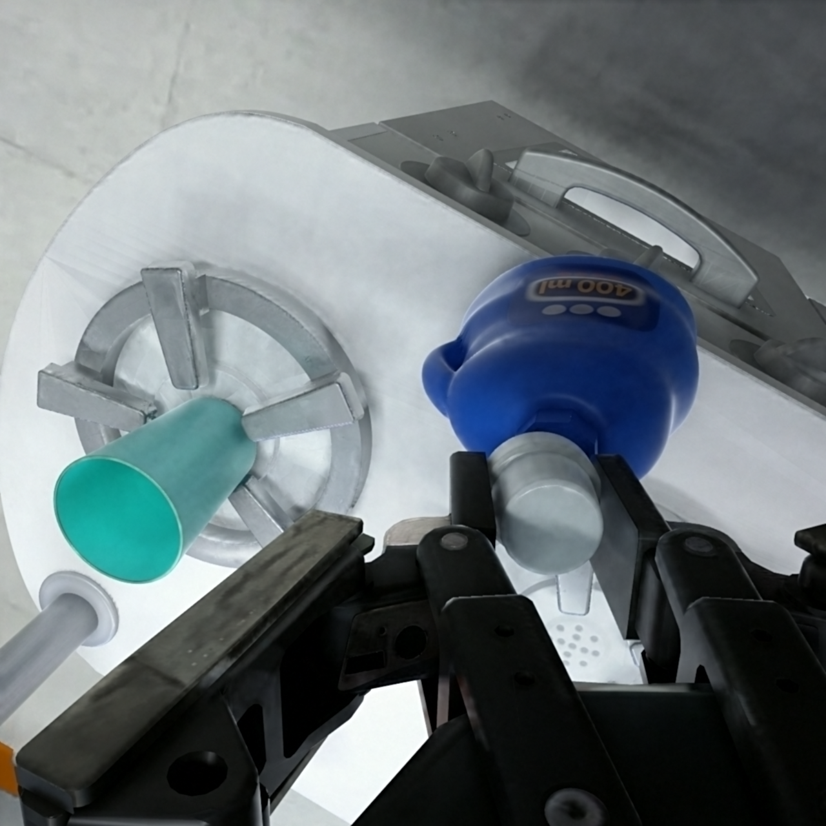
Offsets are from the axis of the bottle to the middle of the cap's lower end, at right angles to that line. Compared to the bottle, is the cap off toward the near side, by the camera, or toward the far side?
Toward the far side, 1.0 mm.

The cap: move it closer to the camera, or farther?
Closer

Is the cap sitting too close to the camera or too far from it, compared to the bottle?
Too far

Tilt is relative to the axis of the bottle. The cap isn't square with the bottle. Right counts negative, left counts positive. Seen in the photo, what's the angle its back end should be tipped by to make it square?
11°

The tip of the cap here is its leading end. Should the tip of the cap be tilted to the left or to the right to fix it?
The tip should be tilted to the right.

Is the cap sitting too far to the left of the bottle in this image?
Yes

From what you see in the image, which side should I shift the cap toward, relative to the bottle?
The right

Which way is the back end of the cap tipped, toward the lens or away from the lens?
Toward the lens

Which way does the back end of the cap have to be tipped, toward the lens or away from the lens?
Away from the lens

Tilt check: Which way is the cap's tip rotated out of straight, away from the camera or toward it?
The tip is rotated 12° away from the camera.
